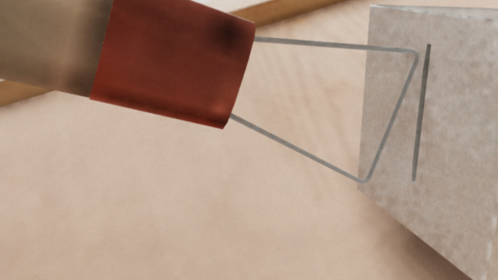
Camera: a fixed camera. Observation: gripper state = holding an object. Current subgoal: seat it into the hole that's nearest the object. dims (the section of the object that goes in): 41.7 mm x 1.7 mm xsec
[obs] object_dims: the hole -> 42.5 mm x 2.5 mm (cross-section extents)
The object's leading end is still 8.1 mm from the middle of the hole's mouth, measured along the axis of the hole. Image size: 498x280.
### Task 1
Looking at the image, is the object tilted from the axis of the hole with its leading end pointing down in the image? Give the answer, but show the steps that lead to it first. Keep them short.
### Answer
Leading end at [394, 121]
50 mm back along its center line: [232, 73]
If it were straight, that would be at [223, 136]
The difference has a component of 61.3 px up in the image
At about 4.13 px/mm, that's 61.3 / 4.13 = 14.8 mm
Its back end leans asin(14.8 / 50) = 17° that way, so its leading end points down in the image
Answer: Yes

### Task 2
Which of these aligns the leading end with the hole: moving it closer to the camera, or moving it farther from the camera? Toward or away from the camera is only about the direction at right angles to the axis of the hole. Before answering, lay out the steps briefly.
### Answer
Leading end at [394, 121], hole at [420, 116]
Gap along the axis ≈ 8.1 mm
Pushed straight in, it lands at [417, 119]
Its miss has a component of 3.1 px farther from the camera
Scale that way ≈ 2.0 px/mm
Offset = 3.1 / 2.0 = 1.6 mm
Answer: Closer

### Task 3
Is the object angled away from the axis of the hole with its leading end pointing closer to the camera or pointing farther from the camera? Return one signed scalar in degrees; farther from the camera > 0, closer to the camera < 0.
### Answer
6

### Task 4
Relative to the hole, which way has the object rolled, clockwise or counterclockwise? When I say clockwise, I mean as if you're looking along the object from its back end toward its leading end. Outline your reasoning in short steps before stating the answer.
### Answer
Across its leading end, its midline runs from [368, 182] to [421, 55]
Matched to the hole, that would run from [370, 184] to [419, 54]
So it's rolled about 3° clockwise
Answer: Clockwise

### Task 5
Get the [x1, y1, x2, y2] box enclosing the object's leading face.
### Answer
[367, 54, 422, 183]

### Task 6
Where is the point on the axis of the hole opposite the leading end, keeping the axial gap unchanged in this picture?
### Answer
[397, 118]
